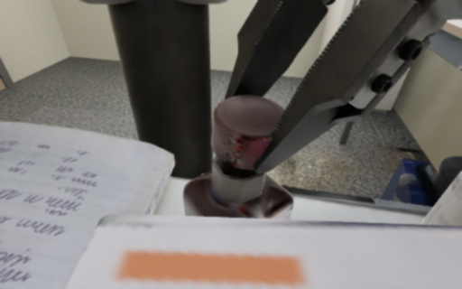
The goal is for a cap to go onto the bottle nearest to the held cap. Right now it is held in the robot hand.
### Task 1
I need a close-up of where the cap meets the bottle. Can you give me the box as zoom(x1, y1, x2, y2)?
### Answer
zoom(170, 70, 300, 200)
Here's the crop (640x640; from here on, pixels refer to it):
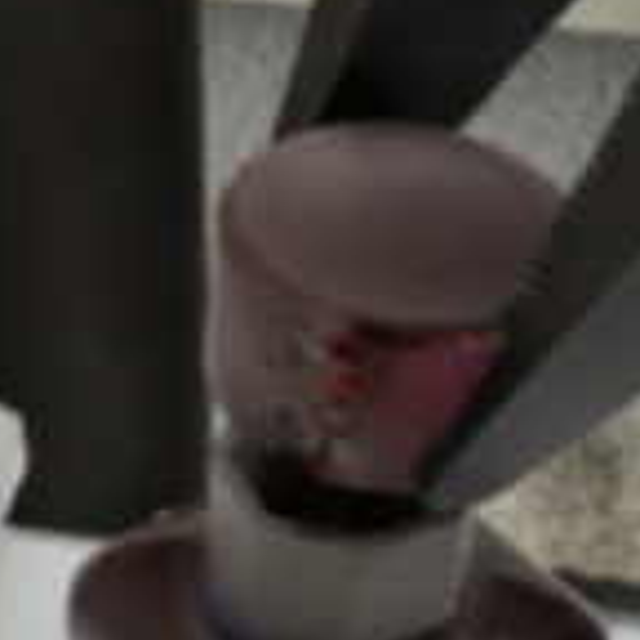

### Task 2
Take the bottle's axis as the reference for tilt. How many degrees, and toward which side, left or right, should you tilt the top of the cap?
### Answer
4.6 degrees, left

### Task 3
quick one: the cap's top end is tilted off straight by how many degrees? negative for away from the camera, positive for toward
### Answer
+3.6°

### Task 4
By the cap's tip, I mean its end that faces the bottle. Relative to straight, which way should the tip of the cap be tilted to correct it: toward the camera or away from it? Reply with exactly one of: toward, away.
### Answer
toward

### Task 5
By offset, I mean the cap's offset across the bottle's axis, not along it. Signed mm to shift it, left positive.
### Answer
2 mm

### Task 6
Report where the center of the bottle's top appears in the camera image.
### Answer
(346, 451)

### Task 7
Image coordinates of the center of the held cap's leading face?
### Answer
(377, 371)

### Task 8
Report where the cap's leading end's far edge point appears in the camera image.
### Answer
(384, 268)

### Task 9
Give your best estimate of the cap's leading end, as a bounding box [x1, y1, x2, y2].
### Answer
[204, 267, 547, 498]

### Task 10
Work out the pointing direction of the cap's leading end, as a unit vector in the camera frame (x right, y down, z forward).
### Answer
[-0.10, 0.75, 0.65]

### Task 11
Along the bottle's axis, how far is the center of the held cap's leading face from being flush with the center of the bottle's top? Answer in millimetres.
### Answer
7 mm

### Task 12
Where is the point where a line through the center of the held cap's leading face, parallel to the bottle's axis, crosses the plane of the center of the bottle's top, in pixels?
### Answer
(372, 440)

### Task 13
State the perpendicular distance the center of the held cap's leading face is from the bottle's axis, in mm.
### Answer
3 mm
